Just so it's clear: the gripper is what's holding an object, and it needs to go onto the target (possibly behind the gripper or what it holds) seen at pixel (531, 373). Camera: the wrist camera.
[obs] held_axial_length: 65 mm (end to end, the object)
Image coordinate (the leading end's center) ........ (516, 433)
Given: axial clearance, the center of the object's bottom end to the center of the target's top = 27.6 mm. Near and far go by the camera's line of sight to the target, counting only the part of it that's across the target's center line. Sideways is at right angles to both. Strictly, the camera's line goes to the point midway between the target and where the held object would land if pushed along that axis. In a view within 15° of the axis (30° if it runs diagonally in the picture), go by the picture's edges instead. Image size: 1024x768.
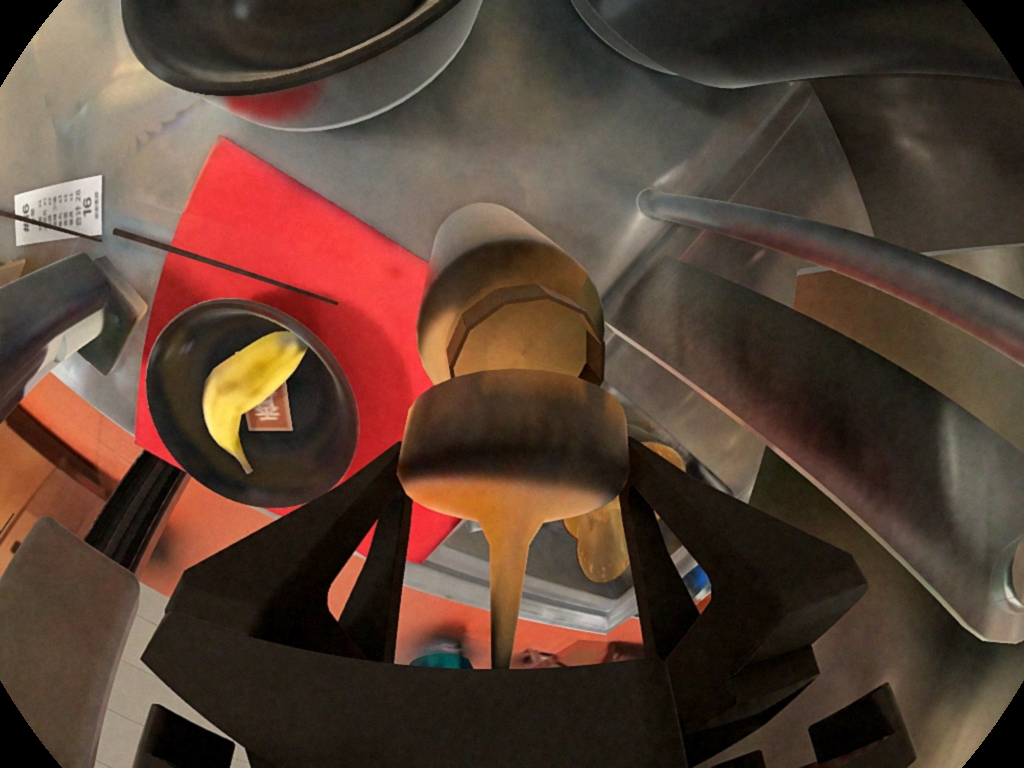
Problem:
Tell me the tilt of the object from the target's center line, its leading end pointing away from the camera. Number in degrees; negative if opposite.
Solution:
-22
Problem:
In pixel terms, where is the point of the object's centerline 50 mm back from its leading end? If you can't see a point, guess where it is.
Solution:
(517, 617)
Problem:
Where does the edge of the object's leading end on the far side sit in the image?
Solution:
(552, 471)
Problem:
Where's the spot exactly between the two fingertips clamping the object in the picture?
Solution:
(515, 456)
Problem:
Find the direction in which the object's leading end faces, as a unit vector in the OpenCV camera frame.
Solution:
[0.00, -0.83, 0.56]
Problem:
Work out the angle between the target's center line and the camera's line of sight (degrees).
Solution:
30°
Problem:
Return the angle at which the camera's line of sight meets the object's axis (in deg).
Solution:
63°
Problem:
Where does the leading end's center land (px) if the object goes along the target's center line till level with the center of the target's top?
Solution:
(499, 387)
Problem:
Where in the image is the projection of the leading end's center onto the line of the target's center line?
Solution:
(556, 416)
